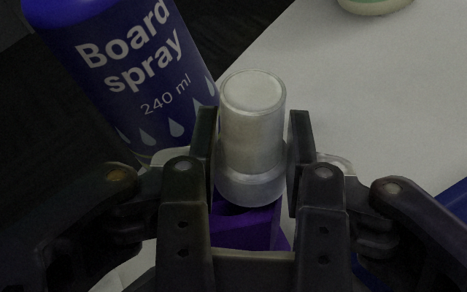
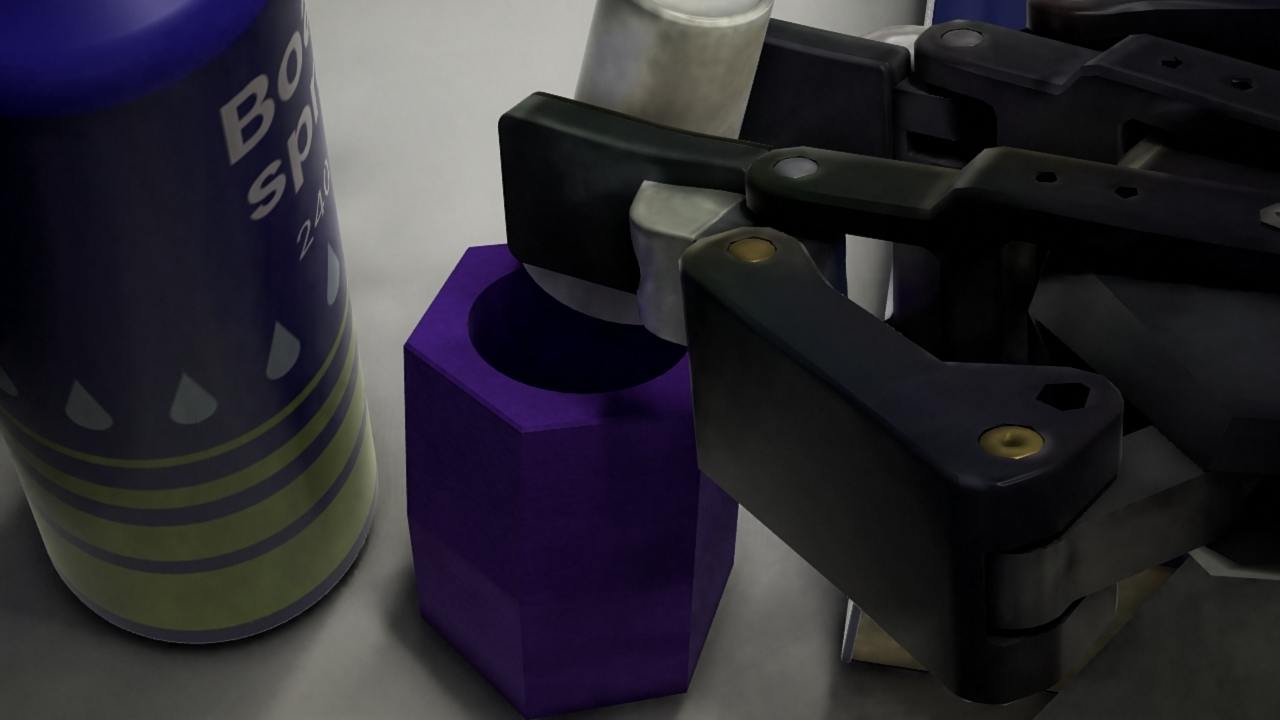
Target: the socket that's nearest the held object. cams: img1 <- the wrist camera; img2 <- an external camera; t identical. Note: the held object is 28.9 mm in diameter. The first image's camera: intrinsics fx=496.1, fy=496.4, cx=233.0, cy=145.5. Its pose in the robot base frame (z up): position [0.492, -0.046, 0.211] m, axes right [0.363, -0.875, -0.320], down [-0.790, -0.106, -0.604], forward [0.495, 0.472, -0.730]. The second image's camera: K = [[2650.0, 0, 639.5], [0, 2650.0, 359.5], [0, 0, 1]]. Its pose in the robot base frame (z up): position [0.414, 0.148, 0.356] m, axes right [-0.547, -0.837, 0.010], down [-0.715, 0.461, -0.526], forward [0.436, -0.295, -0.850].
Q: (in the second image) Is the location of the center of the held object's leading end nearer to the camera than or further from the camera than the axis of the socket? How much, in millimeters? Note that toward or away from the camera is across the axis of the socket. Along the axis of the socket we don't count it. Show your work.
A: The second image: leading end at [621, 253], socket at [581, 324]
The first image: leading end at [250, 176], socket at [227, 187]
Let g be the gap along the axis, d the offset away from the second image's camera, and s the offset to the right in the second image
s ≈ 5.1 mm
In the second image it looks 9.6 mm out along the axis: 0.81 g + 0.59 d - 0.01 s = 9.6
In the first image it looks 9.3 mm across the axis (right is positive): 0.86 d + 0.51 s = 9.3
Solving: g = 6.2 mm, d = 7.8 mm
Answer: further, 7.8 mm

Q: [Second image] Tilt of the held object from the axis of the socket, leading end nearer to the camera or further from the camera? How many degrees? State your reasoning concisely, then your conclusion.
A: If it were straight, the held object would be seen about 55° from end-on
It's seen about 50° from end-on
Its rear end leans 55 - 50 = 5° nearer to the camera, so its leading end points further from the camera
Answer: further, 5 degrees

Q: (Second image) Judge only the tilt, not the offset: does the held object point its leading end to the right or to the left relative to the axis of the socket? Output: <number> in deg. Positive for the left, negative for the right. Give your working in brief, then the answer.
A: Leading end at [621, 253]
30 mm back along its center line: [665, 77]
If it were straight, that would be at [629, 60]
The difference has a component of 36.4 px to the right
At about 7.86 px/mm, that's 36.4 / 7.86 = 4.6 mm
Its rear end leans asin(4.6 / 30) = 9° that way, so its leading end points to the left
Answer: 9
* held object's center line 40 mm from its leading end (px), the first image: [253, 104]
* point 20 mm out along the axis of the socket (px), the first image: [226, 149]
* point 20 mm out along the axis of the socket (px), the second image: [584, 199]
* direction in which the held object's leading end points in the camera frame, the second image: [-0.19, 0.72, 0.67]
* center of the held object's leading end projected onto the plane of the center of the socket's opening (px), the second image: [620, 291]
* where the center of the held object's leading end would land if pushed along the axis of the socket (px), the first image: [250, 188]

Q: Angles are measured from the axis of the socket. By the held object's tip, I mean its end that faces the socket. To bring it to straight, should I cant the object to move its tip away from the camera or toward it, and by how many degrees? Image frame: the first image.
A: Tip toward the camera, 11°

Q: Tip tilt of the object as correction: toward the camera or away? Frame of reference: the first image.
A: As correction, the tip should be tilted 11° toward the camera.
